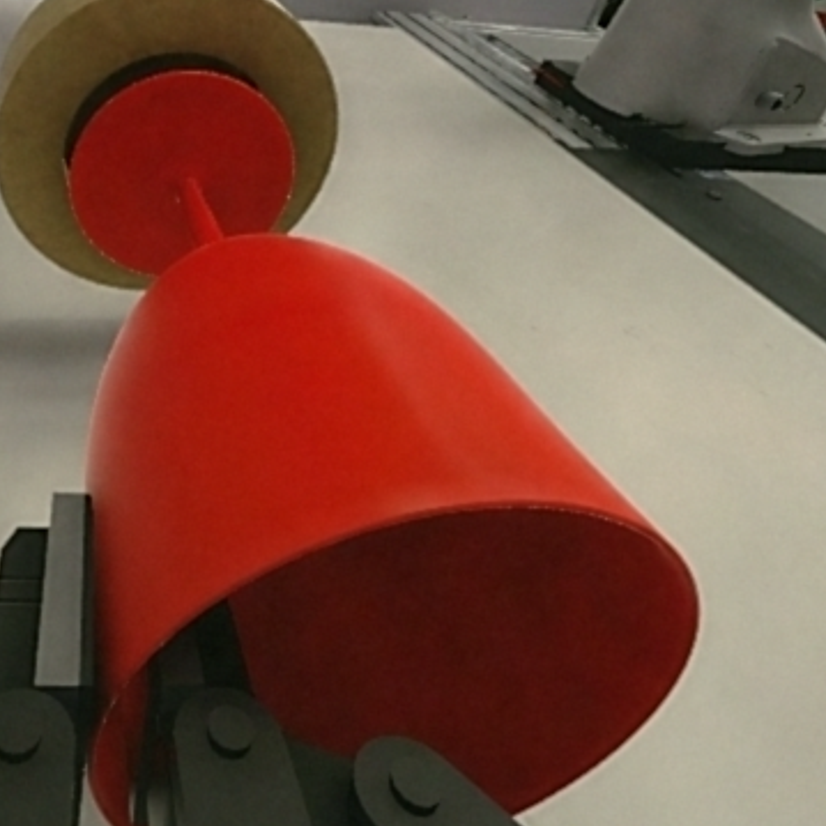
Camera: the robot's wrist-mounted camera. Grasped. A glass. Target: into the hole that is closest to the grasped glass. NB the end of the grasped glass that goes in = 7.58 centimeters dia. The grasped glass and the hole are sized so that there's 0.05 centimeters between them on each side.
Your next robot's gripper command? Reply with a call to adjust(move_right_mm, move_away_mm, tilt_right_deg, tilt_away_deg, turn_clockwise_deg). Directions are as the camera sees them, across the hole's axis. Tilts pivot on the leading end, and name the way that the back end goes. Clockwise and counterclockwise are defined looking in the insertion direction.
adjust(-0.2, -0.3, 0, 5, 0)
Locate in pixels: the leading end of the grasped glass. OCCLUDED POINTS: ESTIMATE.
[182, 179]
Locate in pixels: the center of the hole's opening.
[172, 155]
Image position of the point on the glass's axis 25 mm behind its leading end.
[197, 215]
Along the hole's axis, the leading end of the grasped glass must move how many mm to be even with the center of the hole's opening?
16.5 mm
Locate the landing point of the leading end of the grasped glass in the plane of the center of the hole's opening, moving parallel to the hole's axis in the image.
[173, 155]
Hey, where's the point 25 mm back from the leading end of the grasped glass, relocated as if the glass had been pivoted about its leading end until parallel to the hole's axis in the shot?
[199, 221]
